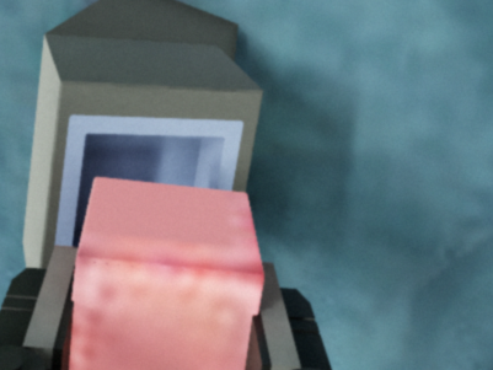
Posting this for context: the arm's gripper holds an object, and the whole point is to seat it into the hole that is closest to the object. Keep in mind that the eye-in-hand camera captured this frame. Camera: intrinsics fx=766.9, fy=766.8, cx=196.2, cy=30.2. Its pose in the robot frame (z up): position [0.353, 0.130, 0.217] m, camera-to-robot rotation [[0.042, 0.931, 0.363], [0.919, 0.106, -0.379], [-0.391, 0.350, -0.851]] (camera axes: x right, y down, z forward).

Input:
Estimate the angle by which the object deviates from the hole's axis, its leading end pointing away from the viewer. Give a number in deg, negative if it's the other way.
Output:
7

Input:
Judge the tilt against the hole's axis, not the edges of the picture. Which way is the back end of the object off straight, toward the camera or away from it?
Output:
Toward the camera, by 7°.

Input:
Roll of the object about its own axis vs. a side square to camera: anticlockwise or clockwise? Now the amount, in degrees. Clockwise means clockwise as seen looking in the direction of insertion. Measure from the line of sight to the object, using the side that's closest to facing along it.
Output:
6 degrees clockwise
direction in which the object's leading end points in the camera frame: [-0.03, -0.25, 0.97]

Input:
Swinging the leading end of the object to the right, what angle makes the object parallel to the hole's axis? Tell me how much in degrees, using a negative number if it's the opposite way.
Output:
-13

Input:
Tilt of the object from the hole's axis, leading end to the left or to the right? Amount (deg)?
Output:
13 degrees right

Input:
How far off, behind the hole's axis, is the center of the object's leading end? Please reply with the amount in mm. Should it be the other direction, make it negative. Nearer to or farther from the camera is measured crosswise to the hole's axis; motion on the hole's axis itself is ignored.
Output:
1

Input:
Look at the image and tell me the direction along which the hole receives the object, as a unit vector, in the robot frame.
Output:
[0.07, -0.63, -0.77]
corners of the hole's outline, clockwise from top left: [85, 133], [225, 137], [203, 267], [69, 271]

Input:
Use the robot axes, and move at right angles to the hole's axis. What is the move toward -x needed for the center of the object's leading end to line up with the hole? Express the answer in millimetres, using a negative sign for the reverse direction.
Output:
2
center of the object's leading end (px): [161, 256]
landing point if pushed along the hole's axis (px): [142, 211]

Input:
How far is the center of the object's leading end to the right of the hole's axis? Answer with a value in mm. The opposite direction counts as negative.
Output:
-2

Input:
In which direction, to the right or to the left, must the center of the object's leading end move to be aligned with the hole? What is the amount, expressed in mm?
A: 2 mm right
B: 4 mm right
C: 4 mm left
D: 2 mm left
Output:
A
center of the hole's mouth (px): [147, 203]
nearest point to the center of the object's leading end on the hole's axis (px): [167, 247]

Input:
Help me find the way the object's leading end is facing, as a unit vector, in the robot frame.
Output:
[0.12, -0.42, -0.90]
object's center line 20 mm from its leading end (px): [160, 308]
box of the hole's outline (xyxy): [69, 133, 225, 271]
